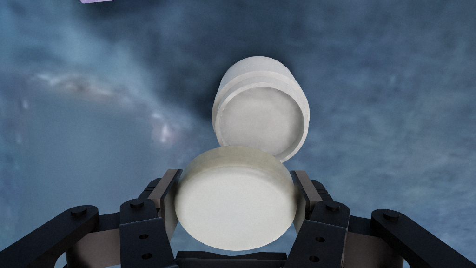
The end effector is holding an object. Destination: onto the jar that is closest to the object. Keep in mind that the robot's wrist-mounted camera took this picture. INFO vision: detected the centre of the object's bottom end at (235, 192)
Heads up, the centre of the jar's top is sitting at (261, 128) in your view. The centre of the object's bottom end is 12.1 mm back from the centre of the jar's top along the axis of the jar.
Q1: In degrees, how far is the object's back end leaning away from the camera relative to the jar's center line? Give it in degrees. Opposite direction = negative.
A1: 6
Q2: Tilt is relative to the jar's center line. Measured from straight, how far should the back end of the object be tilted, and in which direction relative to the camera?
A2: 6°, toward the camera
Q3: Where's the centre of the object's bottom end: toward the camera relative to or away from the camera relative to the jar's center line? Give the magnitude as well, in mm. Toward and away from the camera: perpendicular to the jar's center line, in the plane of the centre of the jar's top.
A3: away, 28.2 mm
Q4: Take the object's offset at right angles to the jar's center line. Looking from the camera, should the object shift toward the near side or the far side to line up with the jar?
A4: Near side
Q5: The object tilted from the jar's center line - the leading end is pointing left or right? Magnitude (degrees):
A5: 0°
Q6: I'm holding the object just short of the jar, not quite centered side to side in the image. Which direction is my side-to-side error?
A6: Leftward.
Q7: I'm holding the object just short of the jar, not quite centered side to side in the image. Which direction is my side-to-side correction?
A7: Rightward.
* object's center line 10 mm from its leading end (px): (235, 208)
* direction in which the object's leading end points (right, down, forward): [0.01, -0.53, 0.85]
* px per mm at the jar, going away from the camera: 1.9
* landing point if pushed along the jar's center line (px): (236, 178)
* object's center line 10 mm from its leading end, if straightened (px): (235, 206)
